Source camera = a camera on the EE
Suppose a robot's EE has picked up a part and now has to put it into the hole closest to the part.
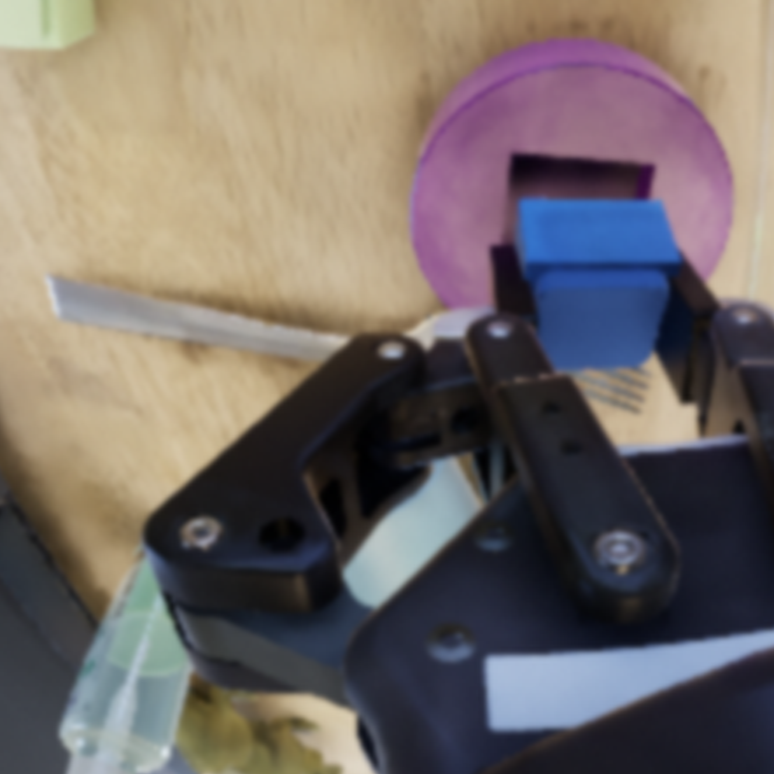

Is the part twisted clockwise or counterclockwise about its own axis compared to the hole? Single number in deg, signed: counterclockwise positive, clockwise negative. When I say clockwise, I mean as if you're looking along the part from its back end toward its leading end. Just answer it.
2
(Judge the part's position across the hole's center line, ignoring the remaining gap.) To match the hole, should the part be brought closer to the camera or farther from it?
Farther
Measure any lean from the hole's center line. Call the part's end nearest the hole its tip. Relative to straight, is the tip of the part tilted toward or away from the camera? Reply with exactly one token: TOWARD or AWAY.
TOWARD
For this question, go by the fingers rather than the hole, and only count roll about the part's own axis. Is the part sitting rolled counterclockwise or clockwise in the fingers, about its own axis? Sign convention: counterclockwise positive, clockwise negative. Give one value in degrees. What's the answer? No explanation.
-2
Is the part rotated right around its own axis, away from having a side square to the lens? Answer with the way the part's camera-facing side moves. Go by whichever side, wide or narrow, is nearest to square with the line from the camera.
Yes
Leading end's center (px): (582, 252)
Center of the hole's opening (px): (575, 223)
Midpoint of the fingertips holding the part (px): (581, 279)
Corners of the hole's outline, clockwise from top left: (510, 152), (656, 163), (631, 287), (497, 279)
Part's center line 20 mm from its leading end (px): (595, 318)
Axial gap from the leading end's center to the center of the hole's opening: 18 mm
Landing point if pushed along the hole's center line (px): (574, 215)
